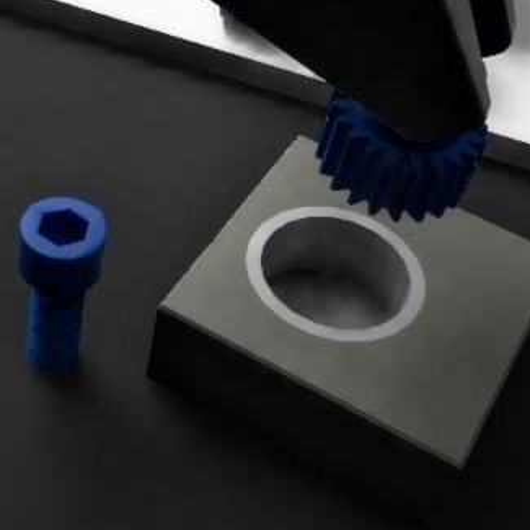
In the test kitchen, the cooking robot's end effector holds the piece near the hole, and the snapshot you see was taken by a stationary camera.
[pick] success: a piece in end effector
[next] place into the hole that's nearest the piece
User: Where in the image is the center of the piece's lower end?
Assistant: [390, 166]

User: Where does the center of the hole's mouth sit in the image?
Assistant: [335, 270]

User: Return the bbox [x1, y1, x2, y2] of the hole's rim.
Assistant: [261, 216, 410, 329]

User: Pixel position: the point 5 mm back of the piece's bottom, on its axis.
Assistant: [399, 142]

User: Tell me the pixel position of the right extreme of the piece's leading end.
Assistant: [464, 192]

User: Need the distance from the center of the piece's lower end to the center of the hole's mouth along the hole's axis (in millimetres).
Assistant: 19.4

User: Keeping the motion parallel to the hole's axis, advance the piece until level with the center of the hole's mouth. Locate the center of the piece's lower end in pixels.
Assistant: [360, 257]

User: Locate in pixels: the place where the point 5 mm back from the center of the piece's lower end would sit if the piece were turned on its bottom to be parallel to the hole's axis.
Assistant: [398, 141]

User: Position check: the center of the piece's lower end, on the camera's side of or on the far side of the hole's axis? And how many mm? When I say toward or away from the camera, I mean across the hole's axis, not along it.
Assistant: 4.3 mm to the far side

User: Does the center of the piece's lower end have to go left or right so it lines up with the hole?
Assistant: Left

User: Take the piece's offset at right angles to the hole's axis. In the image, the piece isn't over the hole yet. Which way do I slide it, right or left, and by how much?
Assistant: Left, 2.9 mm
